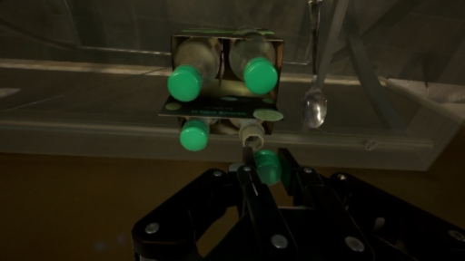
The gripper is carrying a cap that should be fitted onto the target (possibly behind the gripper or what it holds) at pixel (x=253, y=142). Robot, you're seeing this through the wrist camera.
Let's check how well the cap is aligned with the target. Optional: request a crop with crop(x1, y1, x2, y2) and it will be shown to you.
crop(200, 100, 300, 200)
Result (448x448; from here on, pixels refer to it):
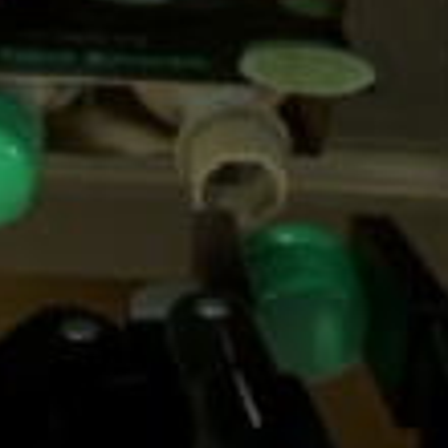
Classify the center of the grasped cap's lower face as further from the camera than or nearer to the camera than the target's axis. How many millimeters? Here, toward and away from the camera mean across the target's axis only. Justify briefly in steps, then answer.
Leading end at [286, 273], target at [239, 192]
Gap along the axis ≈ 21.9 mm
Pushed straight on, it lands at [270, 205]
Its miss has a component of 18.1 px further from the camera
Scale that way ≈ 3.79 px/mm
Offset = 18.1 / 3.79 = 4.8 mm
So: 4.8 mm further
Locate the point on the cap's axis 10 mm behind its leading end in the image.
[293, 311]
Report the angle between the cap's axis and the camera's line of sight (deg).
43
